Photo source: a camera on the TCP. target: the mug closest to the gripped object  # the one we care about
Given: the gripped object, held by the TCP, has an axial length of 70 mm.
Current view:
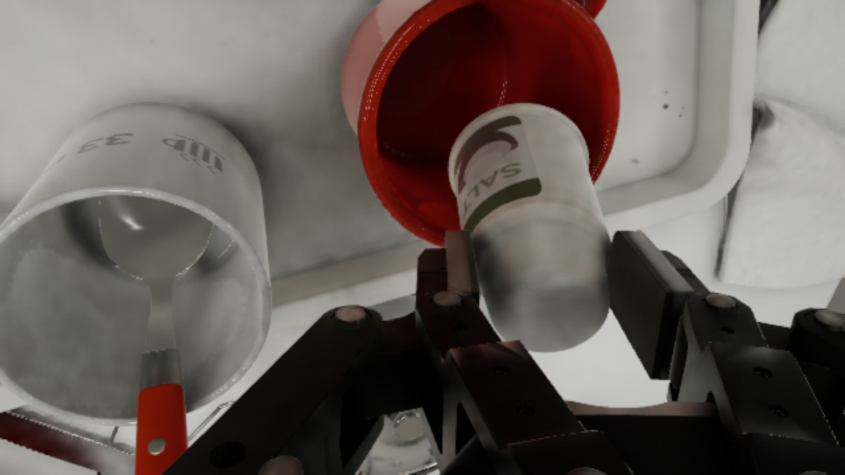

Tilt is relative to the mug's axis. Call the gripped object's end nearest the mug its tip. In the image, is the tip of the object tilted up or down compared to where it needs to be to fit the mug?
up

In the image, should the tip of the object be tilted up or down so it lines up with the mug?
down

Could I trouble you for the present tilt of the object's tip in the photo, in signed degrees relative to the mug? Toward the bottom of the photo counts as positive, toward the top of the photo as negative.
-13.7°

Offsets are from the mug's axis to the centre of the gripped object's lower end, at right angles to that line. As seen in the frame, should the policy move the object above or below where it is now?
Above

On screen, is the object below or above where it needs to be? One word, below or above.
below

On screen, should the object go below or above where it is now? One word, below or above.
above

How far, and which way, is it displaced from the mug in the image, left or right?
4.5 mm right

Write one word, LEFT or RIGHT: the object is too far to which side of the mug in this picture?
RIGHT

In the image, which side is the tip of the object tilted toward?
Right
